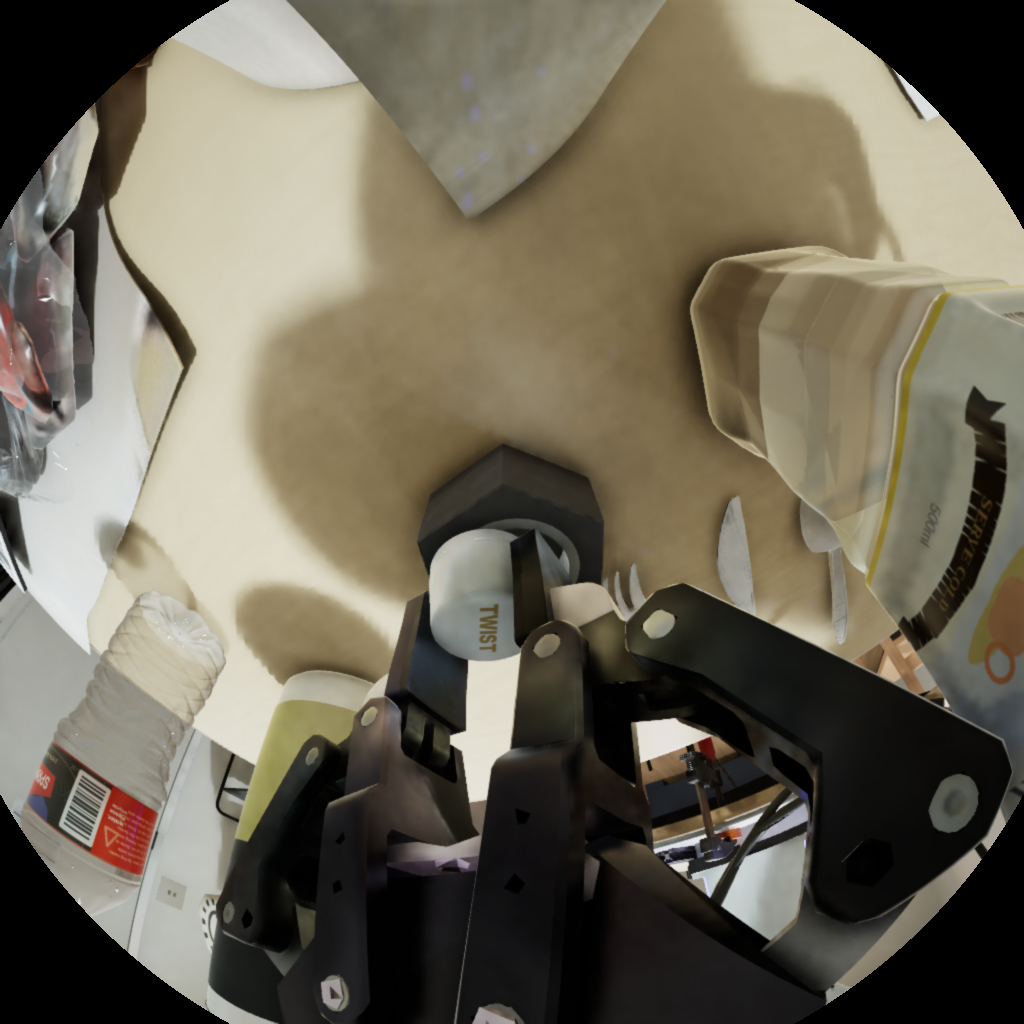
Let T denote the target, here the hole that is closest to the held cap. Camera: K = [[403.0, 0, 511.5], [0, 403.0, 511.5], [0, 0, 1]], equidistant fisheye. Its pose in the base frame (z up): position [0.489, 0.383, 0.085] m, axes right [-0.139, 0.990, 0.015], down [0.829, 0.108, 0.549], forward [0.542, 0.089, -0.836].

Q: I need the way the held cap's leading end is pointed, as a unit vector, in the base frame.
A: [0.00, -0.09, -1.00]
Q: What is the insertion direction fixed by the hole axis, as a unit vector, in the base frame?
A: [0.00, 0.00, -1.00]
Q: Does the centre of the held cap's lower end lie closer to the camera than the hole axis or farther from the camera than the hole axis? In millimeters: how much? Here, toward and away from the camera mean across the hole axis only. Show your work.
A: Leading end at [483, 573], hole at [515, 573]
Gap along the axis ≈ 2.0 mm
Pushed straight in, it lands at [484, 568]
Its miss has a component of 4.8 px closer to the camera
Scale that way ≈ 2.51 px/mm
Offset = 4.8 / 2.51 = 1.9 mm
Answer: 1.9 mm closer
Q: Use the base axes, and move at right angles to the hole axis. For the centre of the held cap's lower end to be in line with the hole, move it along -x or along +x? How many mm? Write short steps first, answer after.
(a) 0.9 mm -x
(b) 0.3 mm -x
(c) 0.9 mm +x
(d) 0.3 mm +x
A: Move right ≈ 9.3 mm, along [-0.11, 0.99, 0.00]
Move farther from the camera ≈ 1.9 mm, along [0.99, 0.11, 0.00]
x: 9.3 × -0.11 + 1.9 × 0.99 = 0.9 mm
Answer: c
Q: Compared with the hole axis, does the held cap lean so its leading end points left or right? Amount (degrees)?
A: 5° left
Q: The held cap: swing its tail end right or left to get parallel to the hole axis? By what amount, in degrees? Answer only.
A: 5° left
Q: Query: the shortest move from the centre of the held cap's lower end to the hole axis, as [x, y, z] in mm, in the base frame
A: [0.9, 9.4, 0.0]
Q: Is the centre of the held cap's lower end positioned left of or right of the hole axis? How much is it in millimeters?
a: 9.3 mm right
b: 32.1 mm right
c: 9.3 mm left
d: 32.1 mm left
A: c
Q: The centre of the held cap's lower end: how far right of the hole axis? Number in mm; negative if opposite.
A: -9.3
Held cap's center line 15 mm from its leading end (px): [486, 611]
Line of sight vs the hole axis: 42°
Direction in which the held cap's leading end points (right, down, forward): [-0.10, -0.56, 0.83]
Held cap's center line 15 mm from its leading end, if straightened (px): [481, 610]
